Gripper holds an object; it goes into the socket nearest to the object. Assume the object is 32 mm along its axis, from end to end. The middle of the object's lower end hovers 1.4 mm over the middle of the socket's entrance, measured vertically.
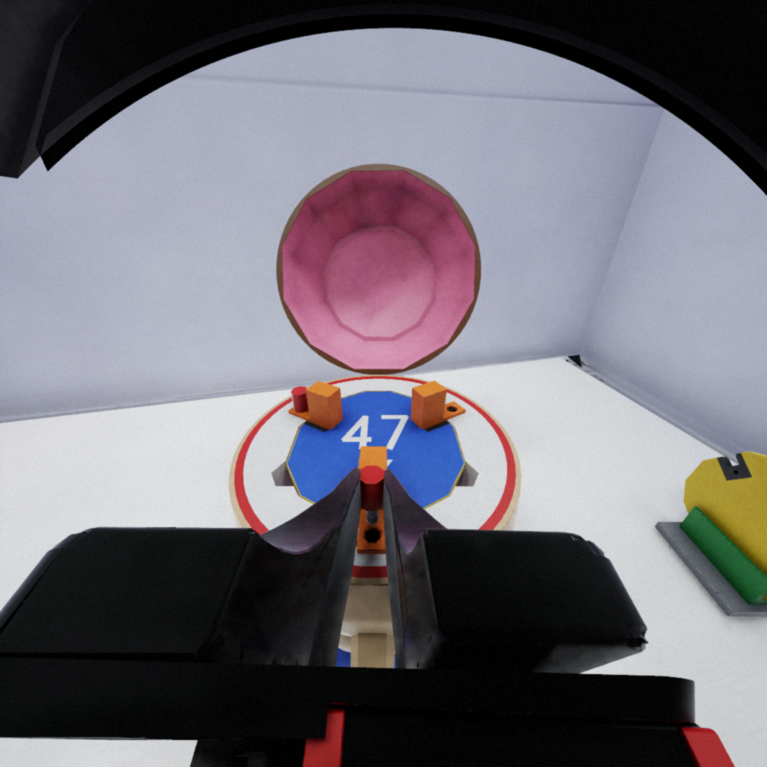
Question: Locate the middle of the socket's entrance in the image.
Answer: (372, 534)
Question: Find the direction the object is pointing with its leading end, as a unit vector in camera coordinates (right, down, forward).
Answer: [0.00, 0.91, 0.42]
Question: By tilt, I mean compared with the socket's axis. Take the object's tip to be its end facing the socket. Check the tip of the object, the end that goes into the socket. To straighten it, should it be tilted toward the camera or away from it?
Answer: Away from it
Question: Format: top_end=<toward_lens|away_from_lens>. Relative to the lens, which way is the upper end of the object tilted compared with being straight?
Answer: top_end=away_from_lens
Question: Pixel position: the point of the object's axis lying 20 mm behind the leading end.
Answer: (371, 493)
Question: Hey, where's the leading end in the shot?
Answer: (372, 524)
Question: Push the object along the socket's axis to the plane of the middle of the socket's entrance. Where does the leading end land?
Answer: (372, 525)
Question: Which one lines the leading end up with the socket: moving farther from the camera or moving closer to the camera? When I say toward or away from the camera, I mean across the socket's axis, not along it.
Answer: closer
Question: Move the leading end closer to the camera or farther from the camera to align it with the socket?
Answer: closer
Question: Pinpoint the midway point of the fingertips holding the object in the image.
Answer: (371, 466)
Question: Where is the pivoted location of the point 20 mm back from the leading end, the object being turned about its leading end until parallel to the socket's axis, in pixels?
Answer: (371, 496)
